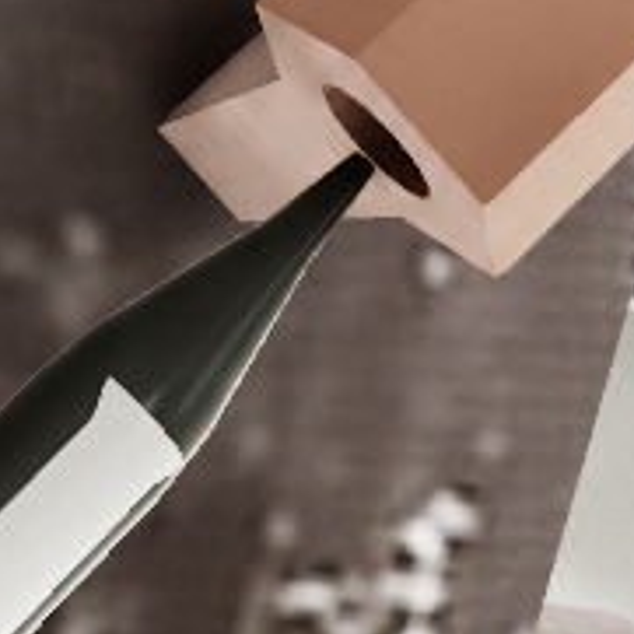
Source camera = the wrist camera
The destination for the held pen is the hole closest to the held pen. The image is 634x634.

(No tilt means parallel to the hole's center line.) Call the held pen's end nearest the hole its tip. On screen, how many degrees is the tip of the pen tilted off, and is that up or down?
2°, up

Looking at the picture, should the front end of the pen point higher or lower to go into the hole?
lower

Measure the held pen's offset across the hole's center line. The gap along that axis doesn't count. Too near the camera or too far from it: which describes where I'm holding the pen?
Too far from it.

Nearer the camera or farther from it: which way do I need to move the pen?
Nearer the camera.

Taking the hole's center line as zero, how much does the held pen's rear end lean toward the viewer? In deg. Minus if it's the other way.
5
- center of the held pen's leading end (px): (364, 161)
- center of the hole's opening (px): (375, 141)
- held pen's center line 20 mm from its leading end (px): (95, 436)
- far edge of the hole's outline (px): (363, 153)
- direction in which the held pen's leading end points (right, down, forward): [0.67, -0.64, 0.37]
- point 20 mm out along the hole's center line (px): (90, 410)
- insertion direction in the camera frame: [0.71, -0.64, 0.29]

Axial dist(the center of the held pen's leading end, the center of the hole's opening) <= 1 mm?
yes
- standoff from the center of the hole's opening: 1 mm
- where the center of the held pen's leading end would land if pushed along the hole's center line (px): (374, 152)
